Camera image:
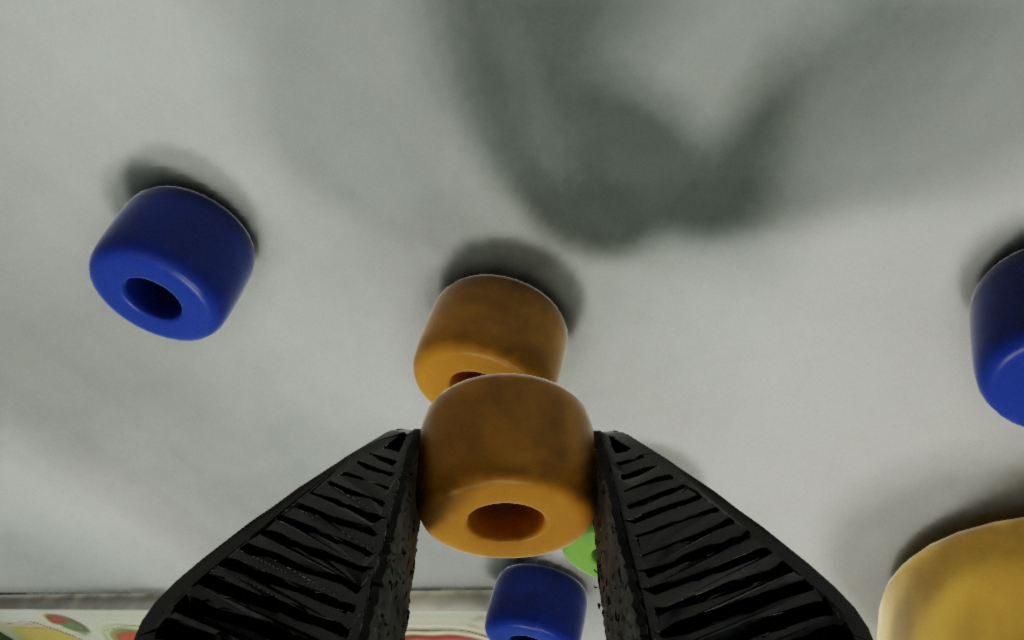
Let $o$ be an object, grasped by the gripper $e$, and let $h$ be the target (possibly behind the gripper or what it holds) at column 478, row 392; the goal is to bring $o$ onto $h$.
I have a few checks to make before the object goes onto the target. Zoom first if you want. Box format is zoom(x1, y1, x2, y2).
zoom(210, 150, 700, 640)
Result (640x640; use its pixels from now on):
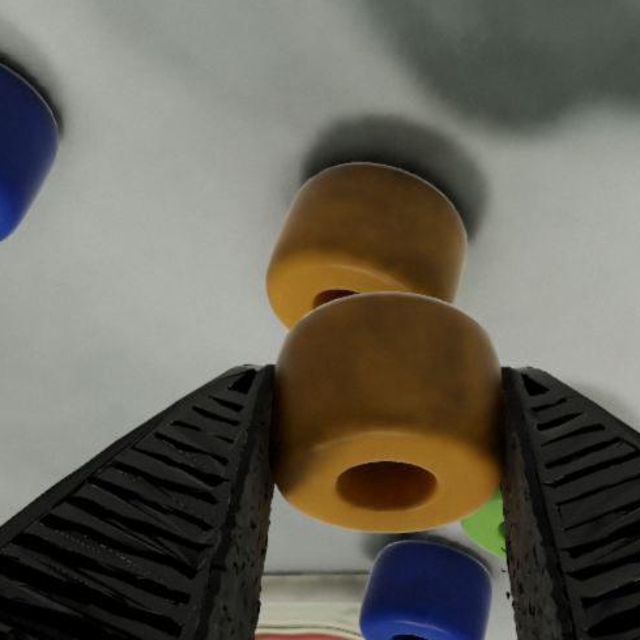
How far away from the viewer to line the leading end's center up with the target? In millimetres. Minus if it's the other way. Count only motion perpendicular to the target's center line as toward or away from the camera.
18
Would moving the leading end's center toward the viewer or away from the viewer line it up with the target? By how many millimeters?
Away, 18 mm
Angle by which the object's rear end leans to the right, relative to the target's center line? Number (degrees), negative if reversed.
13
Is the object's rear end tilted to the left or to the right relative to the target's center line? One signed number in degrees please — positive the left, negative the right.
-13
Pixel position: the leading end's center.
(388, 349)
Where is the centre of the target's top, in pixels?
(350, 316)
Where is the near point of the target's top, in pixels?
(365, 264)
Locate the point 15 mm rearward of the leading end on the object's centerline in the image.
(387, 455)
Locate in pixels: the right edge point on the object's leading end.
(491, 360)
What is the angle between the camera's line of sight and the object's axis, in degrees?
56 deg
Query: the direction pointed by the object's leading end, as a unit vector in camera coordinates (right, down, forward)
[0.01, -0.77, 0.64]
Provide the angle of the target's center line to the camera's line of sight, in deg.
56 deg
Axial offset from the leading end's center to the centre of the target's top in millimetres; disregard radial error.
15 mm
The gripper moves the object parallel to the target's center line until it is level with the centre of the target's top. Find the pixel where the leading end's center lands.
(416, 255)
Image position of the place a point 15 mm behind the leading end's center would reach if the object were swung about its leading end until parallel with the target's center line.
(357, 452)
